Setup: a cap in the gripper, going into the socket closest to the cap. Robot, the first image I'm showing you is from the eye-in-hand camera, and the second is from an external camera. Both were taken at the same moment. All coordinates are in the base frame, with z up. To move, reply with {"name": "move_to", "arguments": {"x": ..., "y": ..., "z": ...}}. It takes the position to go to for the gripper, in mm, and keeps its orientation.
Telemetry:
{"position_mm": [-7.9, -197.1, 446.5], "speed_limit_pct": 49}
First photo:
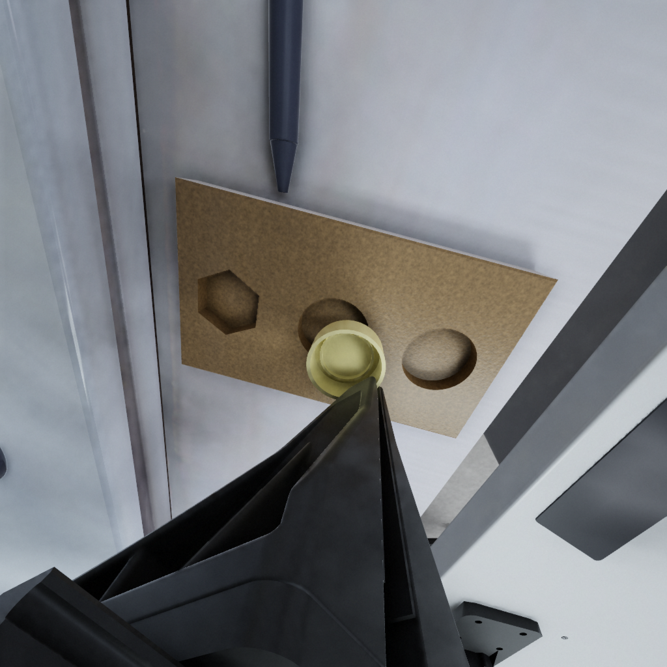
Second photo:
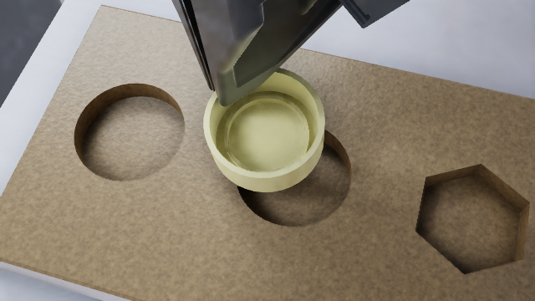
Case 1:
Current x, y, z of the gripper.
[-7.9, -197.1, 446.5]
